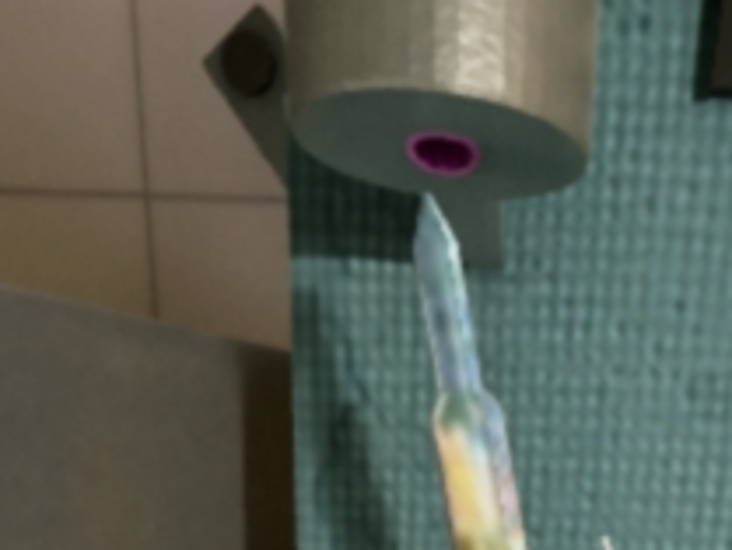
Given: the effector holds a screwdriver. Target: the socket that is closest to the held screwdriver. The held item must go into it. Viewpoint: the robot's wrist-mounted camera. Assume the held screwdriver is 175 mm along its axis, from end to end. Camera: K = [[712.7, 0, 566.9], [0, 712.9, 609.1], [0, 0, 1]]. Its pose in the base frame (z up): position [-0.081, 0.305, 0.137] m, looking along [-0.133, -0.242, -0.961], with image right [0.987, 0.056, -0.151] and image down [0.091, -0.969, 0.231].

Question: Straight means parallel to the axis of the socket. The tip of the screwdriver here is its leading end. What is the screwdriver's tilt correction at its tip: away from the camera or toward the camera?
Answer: The tip needs 6° away from the camera.
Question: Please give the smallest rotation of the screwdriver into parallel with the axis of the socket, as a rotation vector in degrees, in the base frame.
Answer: [-10, 0, -13]
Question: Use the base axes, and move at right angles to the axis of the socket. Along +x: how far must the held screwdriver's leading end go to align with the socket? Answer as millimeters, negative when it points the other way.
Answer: 1.3
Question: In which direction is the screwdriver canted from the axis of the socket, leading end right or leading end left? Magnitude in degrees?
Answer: Left, 16 deg
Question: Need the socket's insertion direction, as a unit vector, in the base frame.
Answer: [0.00, 1.00, 0.00]
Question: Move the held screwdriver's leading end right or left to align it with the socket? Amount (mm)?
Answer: Right, 2.0 mm
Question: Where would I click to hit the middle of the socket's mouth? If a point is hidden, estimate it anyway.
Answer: (444, 155)
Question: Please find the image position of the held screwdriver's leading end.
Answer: (424, 193)
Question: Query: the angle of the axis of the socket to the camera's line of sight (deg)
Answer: 72 deg
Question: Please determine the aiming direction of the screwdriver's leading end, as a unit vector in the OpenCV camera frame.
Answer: [-0.19, -0.91, -0.37]
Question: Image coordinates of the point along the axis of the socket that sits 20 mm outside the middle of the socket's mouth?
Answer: (441, 355)
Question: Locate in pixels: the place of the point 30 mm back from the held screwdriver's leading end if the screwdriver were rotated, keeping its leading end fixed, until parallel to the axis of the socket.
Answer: (422, 485)
